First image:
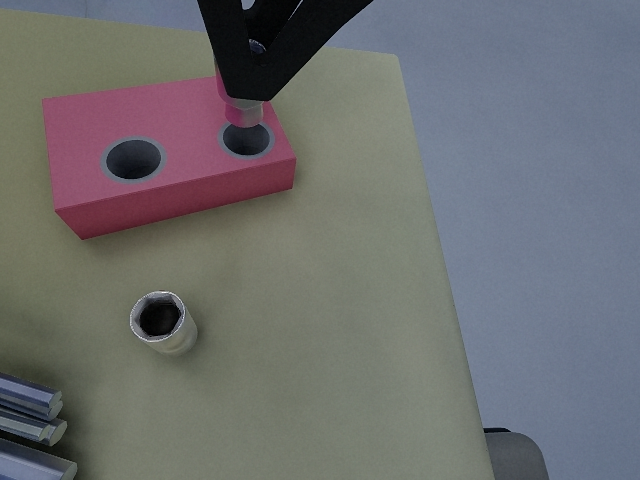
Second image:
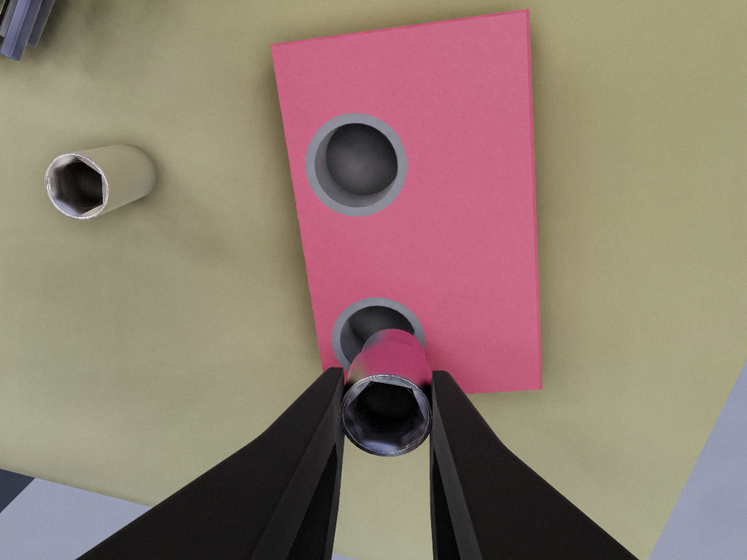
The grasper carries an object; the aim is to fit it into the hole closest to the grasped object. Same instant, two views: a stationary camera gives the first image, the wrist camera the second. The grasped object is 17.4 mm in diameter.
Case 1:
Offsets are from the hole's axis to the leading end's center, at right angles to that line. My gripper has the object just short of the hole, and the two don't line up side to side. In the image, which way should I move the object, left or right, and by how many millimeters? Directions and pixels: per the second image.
Left, 4.0 mm
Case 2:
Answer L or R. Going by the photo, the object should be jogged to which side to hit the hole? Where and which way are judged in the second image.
L
